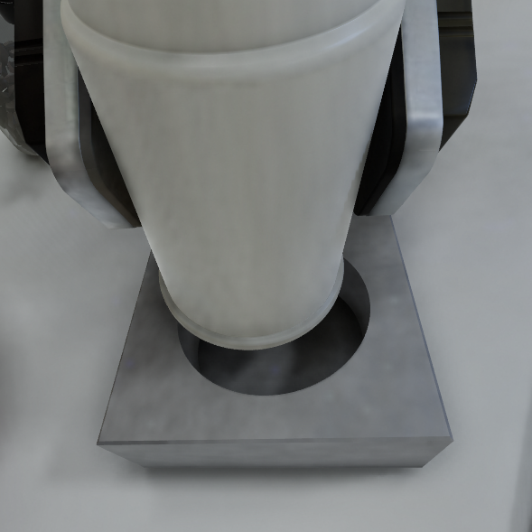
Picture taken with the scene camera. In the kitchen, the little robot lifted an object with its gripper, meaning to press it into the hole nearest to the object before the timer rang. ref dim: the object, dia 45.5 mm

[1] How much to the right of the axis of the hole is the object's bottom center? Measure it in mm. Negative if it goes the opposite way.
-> -2.4
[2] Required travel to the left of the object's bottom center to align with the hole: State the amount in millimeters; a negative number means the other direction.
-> -2.4
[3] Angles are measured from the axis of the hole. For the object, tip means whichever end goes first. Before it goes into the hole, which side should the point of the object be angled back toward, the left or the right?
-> It should be angled back toward the right.
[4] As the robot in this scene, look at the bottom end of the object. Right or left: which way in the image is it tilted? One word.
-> left
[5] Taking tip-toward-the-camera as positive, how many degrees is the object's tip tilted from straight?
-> -9 degrees
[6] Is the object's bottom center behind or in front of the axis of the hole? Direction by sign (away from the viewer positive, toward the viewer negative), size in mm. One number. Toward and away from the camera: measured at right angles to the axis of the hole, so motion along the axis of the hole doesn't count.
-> 9.1
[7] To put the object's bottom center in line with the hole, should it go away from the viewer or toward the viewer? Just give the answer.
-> toward
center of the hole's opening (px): (269, 305)
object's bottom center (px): (250, 268)
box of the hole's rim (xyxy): [177, 239, 369, 395]
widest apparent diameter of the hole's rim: 194 px
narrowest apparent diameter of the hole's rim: 154 px
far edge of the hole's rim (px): (253, 242)
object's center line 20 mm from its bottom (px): (244, 205)
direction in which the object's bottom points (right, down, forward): [0.05, 0.41, 0.91]
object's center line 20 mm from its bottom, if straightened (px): (232, 198)
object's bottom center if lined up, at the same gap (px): (266, 292)
